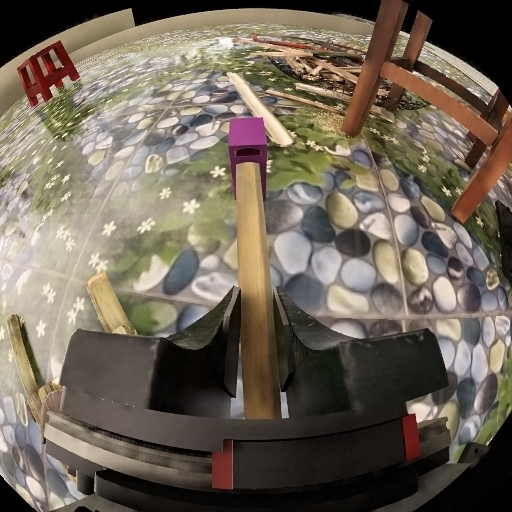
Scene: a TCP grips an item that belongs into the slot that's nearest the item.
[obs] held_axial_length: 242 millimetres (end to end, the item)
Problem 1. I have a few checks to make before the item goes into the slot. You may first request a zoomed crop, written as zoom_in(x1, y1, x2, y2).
zoom_in(190, 110, 290, 210)
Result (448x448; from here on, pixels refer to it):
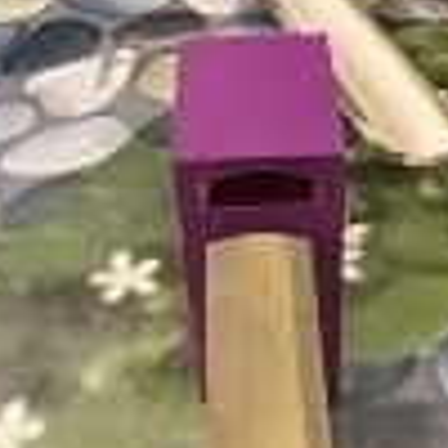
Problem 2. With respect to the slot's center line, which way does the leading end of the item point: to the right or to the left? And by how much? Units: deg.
Left, 0.2°
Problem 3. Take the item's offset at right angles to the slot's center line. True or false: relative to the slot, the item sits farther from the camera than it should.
True
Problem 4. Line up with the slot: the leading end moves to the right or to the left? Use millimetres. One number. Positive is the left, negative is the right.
-1.0
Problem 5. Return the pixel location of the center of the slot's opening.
[259, 188]
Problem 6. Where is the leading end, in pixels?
[258, 246]
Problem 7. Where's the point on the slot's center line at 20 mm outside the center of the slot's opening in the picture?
[263, 245]
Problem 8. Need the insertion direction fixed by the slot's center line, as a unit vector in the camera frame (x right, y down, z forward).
[-0.06, -0.89, 0.45]
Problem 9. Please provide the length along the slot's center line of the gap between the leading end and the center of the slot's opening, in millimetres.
15.7 mm
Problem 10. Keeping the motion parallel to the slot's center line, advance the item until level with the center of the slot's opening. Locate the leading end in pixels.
[255, 201]
